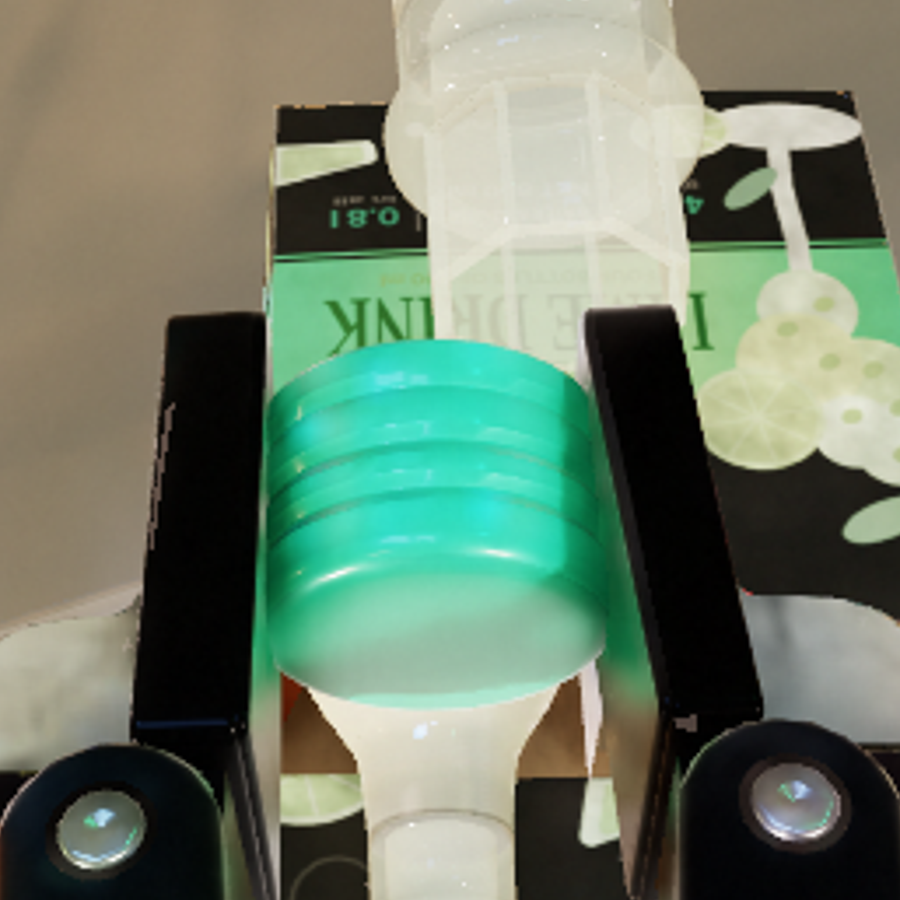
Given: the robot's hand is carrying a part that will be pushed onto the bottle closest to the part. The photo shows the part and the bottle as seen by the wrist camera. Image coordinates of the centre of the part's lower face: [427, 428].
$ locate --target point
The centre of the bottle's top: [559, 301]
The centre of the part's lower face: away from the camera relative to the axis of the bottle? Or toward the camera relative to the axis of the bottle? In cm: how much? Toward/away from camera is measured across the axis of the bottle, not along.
Away, 0.4 cm

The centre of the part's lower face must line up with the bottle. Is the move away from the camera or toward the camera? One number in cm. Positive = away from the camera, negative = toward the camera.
-0.4

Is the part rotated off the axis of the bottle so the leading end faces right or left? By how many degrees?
Right, 0.3°

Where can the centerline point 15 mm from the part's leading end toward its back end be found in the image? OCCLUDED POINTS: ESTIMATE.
[434, 611]

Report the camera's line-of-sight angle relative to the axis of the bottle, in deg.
53.6°

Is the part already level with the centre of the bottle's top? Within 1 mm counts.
No

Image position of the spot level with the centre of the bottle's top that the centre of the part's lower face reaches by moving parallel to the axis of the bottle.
[424, 342]

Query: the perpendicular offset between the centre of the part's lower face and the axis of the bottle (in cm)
1.1 cm
